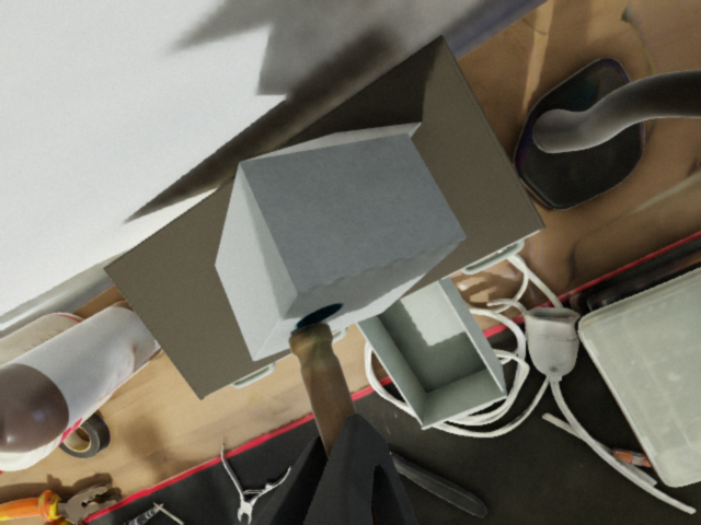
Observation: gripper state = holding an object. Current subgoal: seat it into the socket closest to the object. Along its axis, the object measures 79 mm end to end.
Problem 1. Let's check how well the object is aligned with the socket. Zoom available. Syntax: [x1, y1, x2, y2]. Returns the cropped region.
[230, 250, 410, 430]
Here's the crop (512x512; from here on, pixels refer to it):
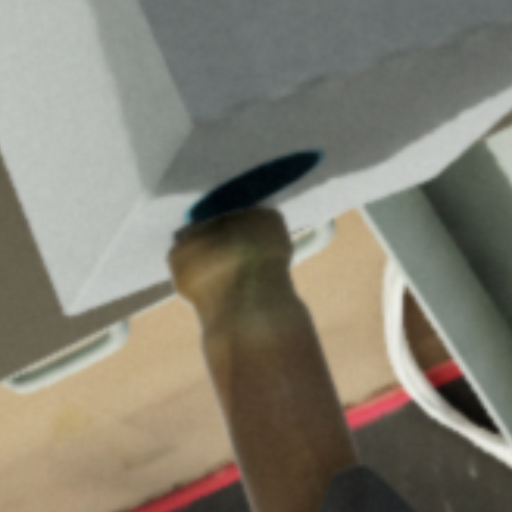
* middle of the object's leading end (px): (221, 230)
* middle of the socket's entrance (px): (254, 186)
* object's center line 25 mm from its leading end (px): (302, 442)
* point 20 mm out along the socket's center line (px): (332, 360)
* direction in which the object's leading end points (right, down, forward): [-0.37, -0.83, 0.41]
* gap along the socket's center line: 1.2 mm
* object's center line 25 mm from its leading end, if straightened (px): (314, 440)
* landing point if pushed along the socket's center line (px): (217, 220)
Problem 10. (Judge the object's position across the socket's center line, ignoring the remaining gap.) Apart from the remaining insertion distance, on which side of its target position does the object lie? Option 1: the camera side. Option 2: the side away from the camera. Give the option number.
2
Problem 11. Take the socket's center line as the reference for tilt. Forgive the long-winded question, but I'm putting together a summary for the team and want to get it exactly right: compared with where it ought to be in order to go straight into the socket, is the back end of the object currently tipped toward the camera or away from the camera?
Toward
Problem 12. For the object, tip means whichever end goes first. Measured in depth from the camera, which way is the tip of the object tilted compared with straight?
Away from the camera
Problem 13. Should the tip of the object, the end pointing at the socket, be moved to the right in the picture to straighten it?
No
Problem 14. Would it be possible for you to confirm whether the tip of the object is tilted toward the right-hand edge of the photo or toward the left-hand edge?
It is tilted toward the right-hand edge.
